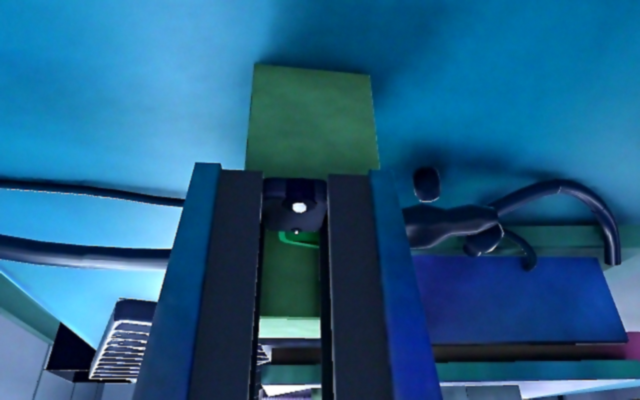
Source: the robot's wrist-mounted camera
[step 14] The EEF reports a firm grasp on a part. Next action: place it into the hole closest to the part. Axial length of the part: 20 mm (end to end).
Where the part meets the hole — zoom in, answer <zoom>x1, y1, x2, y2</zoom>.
<zoom>200, 90, 410, 300</zoom>
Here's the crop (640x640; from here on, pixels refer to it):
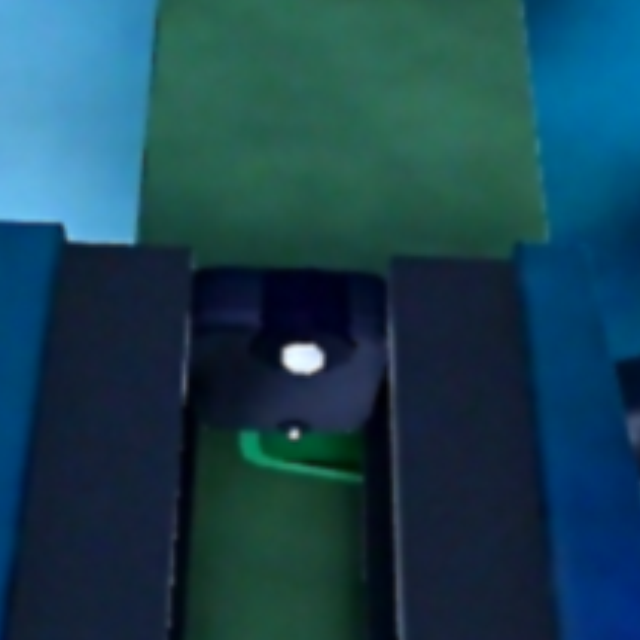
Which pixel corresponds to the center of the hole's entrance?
[356, 436]
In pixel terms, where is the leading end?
[280, 412]
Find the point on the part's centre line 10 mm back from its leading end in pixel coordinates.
[285, 357]
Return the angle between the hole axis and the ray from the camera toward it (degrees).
26
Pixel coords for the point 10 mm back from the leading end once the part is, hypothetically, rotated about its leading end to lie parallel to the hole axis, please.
[292, 345]
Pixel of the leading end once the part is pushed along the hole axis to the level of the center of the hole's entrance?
[277, 428]
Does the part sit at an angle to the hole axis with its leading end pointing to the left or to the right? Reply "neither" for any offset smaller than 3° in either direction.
neither
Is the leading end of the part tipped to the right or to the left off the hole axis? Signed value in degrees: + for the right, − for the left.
1
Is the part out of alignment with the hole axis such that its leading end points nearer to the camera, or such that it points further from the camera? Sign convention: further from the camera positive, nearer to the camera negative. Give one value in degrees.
5
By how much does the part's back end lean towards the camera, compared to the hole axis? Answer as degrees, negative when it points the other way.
5
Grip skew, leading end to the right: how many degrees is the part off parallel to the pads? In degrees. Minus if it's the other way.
0
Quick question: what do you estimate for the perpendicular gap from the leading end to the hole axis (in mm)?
6.0
